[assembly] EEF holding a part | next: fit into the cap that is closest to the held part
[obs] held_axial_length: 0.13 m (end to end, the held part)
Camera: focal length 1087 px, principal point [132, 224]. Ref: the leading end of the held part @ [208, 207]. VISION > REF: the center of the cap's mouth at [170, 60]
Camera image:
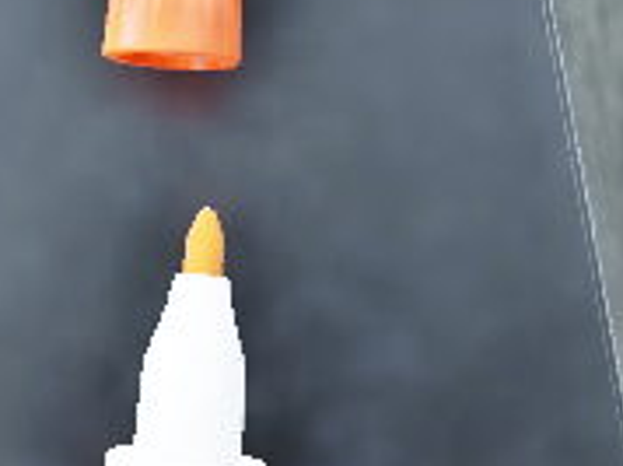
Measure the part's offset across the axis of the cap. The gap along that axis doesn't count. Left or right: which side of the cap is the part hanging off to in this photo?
right
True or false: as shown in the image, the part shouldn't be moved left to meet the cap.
False
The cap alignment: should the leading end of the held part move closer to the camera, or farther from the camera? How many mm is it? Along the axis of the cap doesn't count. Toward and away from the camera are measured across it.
Can't tell exactly from this view: probably between 2.0 mm closer and 11.0 mm farther. A closer look or another angle would help.
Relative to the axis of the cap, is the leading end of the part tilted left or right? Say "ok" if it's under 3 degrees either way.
ok
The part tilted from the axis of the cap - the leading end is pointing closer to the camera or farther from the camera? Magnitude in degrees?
6 degrees farther
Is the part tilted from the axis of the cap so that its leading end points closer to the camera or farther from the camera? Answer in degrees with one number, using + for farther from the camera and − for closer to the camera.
6
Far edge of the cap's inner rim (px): [171, 67]
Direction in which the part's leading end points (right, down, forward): [0.09, -0.99, 0.07]
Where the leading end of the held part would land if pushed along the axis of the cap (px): [219, 59]
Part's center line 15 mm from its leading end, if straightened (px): [196, 354]
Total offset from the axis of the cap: 6.5 mm
